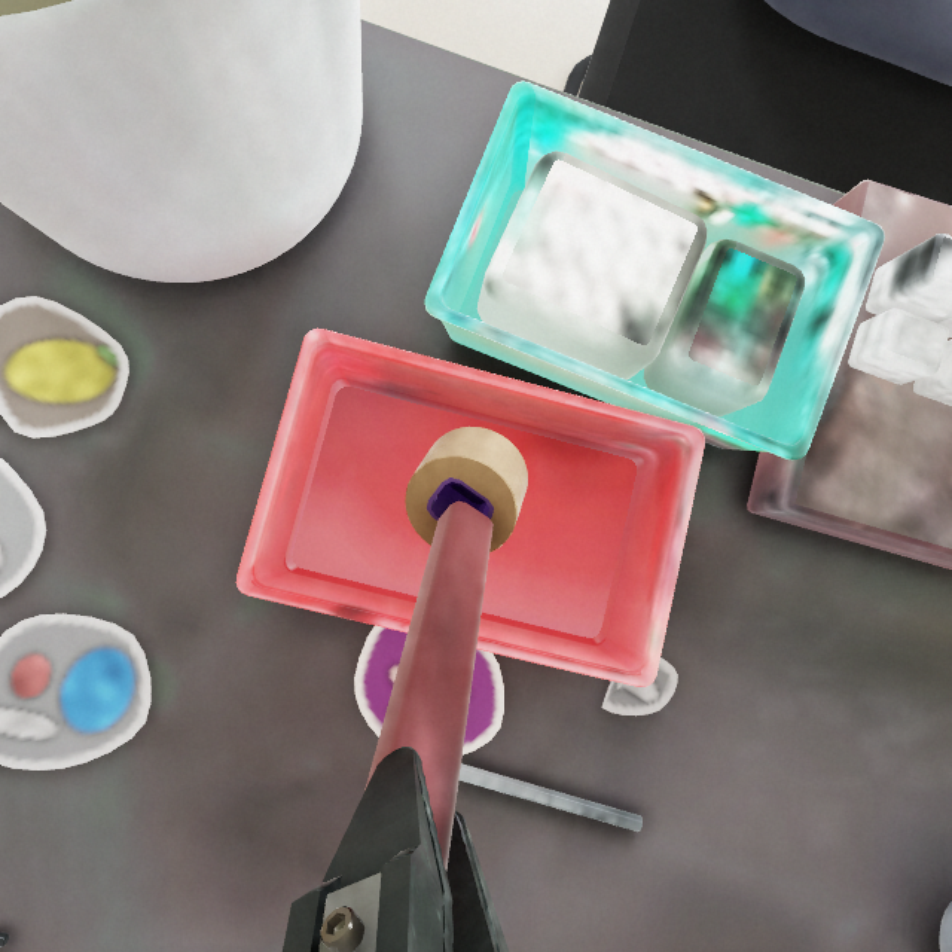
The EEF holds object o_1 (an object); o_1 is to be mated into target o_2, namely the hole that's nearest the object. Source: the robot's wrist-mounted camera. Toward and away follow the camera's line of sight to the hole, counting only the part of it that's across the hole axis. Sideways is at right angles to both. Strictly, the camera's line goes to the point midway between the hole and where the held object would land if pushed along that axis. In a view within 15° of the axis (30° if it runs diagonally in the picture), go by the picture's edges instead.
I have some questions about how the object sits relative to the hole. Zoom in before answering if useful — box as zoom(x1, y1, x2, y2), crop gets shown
zoom(340, 420, 560, 640)
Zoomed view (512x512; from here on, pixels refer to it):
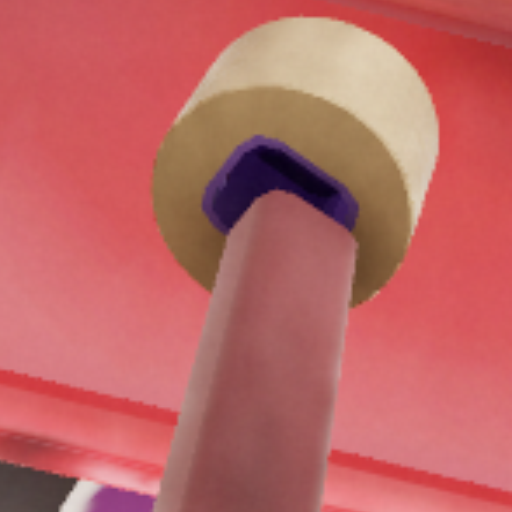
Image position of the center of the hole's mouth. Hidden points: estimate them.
[279, 207]
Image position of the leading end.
[290, 246]
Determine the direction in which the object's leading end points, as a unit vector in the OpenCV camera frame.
[0.09, -0.45, 0.89]
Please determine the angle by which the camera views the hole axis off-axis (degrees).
31
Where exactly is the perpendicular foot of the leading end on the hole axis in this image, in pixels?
[275, 216]
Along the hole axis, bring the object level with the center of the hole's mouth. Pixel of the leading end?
[295, 236]
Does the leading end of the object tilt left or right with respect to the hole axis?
left
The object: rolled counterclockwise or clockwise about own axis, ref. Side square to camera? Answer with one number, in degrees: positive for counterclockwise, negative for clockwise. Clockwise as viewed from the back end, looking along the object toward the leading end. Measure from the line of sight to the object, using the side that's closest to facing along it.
-25
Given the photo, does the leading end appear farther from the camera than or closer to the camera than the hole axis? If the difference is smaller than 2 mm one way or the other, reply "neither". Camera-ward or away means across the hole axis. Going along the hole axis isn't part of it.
farther
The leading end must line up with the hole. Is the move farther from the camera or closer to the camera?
closer
